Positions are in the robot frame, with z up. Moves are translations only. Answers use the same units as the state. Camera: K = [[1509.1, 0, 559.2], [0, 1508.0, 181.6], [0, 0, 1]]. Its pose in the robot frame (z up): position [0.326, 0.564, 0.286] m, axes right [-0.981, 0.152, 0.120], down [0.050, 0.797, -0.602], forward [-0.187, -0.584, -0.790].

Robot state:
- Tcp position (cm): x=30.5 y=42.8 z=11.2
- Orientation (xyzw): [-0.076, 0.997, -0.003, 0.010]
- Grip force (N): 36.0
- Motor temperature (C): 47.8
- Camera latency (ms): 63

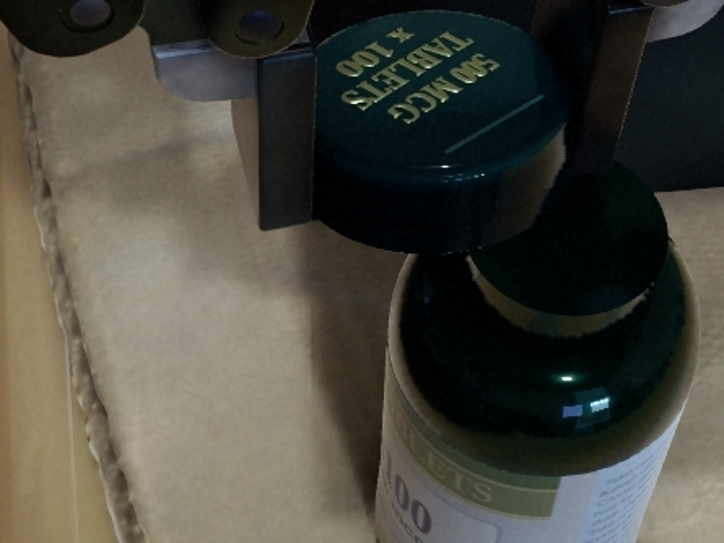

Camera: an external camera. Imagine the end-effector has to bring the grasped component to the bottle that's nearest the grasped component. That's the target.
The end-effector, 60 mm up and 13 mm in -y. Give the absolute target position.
x=30.5 y=41.5 z=17.2
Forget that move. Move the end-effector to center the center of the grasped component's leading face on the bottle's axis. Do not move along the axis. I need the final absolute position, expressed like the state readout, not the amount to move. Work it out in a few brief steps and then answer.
Now at x=30.5 y=42.8 z=11.2
Move by x=-1.9 y=0.8 z=0.0
x: 30.5 - 1.9 = 28.6
y: 42.8 + 0.8 = 43.6
z: 11.2 + 0.0 = 11.2
So: x=28.6 y=43.6 z=11.2
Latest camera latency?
63 ms
